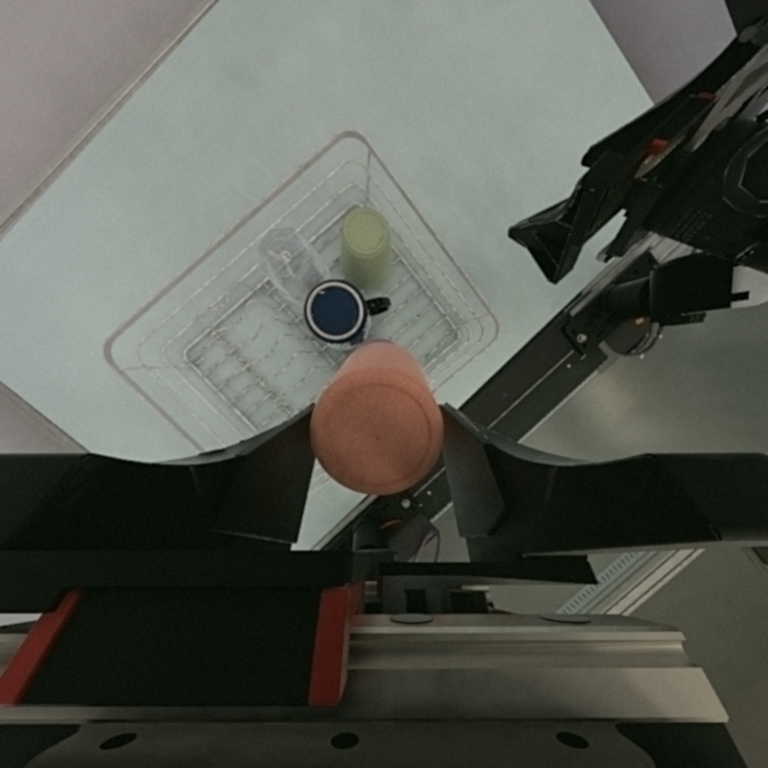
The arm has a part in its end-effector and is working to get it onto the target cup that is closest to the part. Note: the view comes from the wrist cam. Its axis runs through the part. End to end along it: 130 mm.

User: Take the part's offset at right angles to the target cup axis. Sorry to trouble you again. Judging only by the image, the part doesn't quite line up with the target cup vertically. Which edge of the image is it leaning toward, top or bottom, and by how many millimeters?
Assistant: Bottom, 18 mm
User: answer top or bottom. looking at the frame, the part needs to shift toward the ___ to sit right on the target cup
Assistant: top
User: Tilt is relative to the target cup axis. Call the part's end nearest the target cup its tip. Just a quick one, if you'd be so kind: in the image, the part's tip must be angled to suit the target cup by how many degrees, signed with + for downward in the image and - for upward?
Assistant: +4°
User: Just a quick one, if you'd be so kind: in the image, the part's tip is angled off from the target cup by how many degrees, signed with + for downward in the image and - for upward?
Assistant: -4°
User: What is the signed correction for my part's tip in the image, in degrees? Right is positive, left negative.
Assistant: -4°
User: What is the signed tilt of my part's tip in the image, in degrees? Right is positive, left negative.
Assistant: 4°
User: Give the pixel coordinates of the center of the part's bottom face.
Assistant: [381, 384]
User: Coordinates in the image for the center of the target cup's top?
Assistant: [381, 366]
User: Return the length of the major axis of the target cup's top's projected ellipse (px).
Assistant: 52 px
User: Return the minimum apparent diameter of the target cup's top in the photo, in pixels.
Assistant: 51 px
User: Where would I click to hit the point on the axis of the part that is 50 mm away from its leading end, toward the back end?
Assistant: [380, 396]
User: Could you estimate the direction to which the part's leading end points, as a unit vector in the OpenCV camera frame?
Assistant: [0.01, -0.19, 0.98]
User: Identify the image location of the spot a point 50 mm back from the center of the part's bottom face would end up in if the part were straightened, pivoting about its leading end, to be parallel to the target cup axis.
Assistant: [384, 391]
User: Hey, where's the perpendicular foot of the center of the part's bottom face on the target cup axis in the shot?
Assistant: [383, 367]
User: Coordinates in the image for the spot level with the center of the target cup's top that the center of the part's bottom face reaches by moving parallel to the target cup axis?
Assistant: [380, 382]
